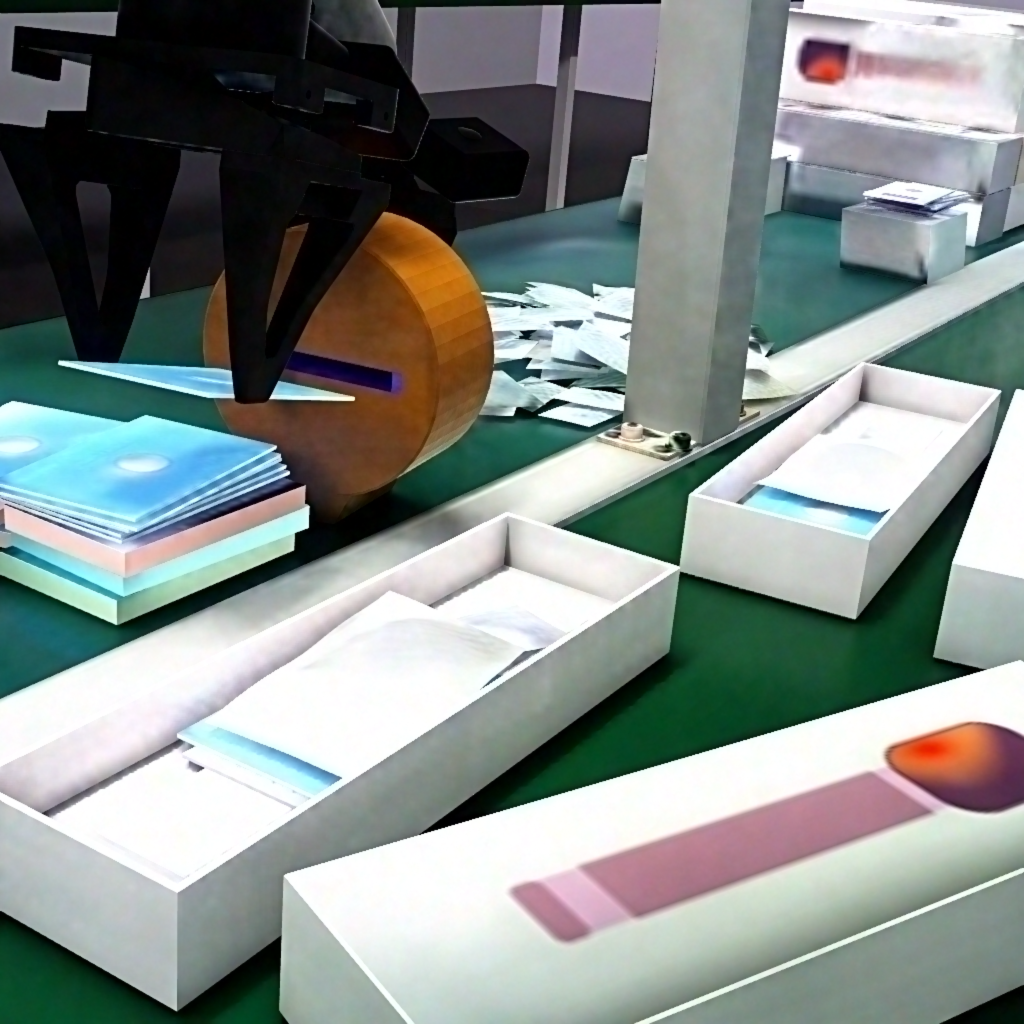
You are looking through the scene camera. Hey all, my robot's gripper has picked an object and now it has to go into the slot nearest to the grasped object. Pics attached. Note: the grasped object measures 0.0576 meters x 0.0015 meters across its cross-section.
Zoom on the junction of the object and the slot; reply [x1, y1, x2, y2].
[90, 170, 590, 670]
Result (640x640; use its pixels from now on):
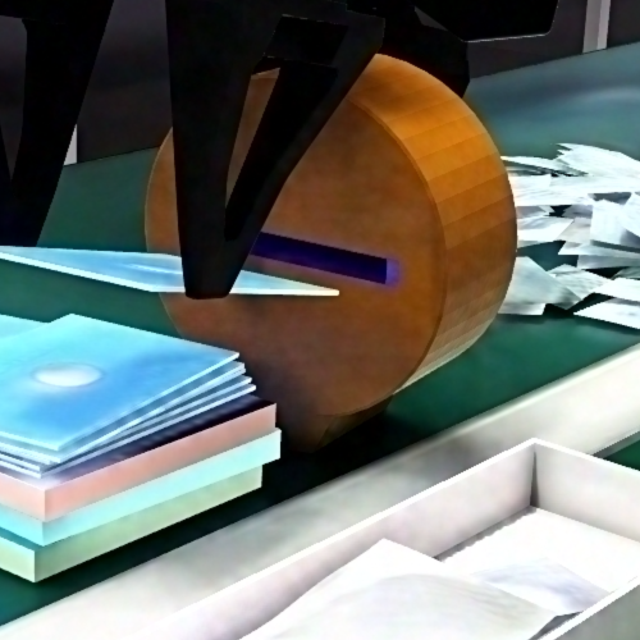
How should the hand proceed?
Swing the object's rear end 14° toward the bottom of the picture and 6° to the far side, pivoting on its leading end. Move the object 3.3 mm to the far side. Then slide it straight in.
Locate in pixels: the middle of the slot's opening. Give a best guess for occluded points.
[290, 250]
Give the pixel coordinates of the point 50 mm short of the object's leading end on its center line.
[143, 270]
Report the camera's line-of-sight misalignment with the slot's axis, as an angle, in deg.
34°
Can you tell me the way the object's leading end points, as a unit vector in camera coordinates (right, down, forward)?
[0.42, -0.05, 0.91]
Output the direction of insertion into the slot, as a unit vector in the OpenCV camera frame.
[0.42, -0.30, 0.86]
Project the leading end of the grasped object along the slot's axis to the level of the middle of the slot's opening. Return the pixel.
[301, 252]
